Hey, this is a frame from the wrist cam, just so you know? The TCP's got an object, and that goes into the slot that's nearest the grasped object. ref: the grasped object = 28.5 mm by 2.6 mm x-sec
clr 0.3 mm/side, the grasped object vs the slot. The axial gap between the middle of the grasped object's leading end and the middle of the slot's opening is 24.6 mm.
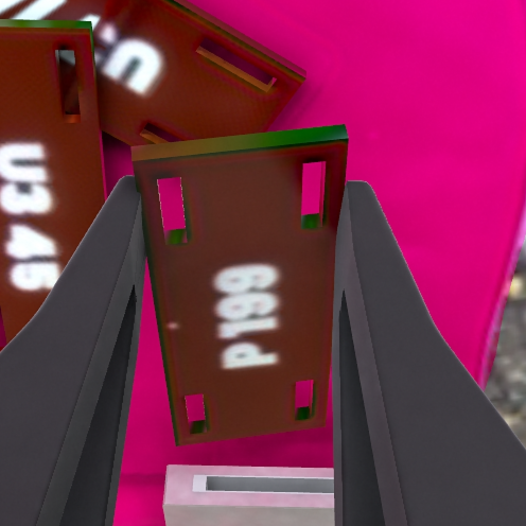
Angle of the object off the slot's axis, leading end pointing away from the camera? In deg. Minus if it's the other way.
3.7
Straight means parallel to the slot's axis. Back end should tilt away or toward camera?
away
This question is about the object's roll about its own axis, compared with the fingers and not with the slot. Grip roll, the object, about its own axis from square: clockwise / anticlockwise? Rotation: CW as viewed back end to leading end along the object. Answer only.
anticlockwise
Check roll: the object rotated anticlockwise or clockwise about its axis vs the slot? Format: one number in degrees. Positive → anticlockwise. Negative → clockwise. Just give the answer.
9.8
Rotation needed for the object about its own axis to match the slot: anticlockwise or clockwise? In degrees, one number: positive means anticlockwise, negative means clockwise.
-9.8
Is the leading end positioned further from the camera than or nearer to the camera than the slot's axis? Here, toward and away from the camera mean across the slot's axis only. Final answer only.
nearer
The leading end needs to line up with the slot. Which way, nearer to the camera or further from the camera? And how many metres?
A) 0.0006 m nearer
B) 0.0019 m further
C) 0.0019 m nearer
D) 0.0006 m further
B
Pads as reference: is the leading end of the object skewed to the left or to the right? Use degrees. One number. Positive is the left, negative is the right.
-3.4
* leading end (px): (250,430)
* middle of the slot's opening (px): (276,484)
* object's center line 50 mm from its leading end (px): (244,276)
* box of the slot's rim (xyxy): [205, 476, 346, 493]
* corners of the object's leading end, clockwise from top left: (174,434), (323,414), (325,426), (175,446)
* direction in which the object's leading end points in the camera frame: [0.00, 0.62, 0.78]
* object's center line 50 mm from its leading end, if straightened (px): (243,259)
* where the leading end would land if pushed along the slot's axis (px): (252,493)
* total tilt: 3.7°
